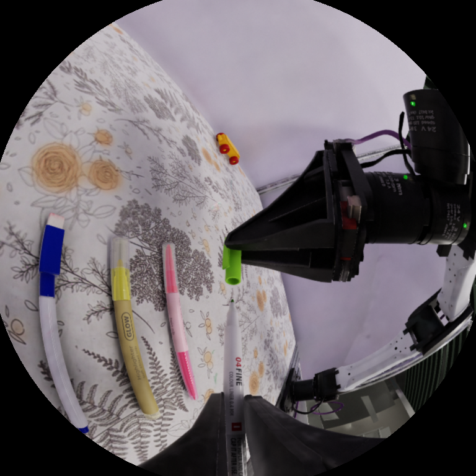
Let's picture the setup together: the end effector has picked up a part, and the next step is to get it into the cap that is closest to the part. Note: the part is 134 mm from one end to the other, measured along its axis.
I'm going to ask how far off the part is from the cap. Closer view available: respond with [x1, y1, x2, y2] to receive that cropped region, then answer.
[190, 260, 290, 360]
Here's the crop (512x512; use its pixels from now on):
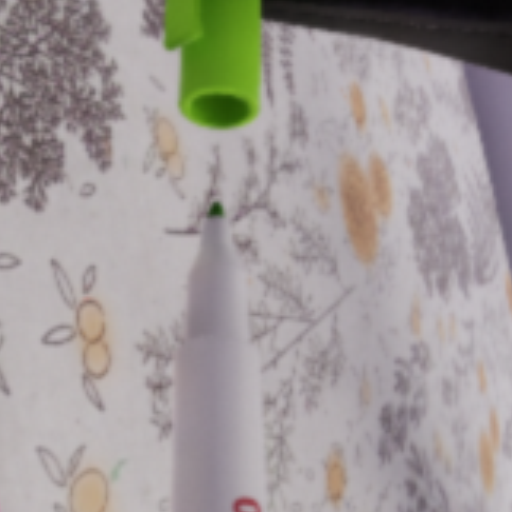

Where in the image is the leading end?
(216, 202)

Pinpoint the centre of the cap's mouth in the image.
(219, 109)

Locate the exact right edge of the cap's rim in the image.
(249, 110)

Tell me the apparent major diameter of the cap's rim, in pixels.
62

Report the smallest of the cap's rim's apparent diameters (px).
31

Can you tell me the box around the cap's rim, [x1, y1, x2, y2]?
[188, 93, 249, 124]

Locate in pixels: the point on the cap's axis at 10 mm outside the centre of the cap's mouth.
(216, 174)

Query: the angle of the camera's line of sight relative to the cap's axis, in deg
60

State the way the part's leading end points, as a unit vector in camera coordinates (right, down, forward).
[-0.02, -0.54, 0.84]

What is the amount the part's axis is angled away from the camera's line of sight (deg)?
53

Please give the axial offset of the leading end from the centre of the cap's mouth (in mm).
11.4

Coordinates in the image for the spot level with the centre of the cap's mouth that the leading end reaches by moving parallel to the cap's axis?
(218, 130)

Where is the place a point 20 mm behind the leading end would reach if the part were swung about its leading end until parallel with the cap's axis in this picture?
(211, 342)

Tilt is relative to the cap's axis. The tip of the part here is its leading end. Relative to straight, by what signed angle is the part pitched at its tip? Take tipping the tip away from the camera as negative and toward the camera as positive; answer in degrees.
-12°

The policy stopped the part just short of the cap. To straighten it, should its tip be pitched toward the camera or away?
Its tip should be pitched toward the camera.

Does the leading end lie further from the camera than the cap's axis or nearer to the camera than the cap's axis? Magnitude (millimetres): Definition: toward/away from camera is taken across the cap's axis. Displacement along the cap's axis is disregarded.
5.9 mm further

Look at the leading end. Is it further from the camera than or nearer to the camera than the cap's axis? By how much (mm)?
5.9 mm further
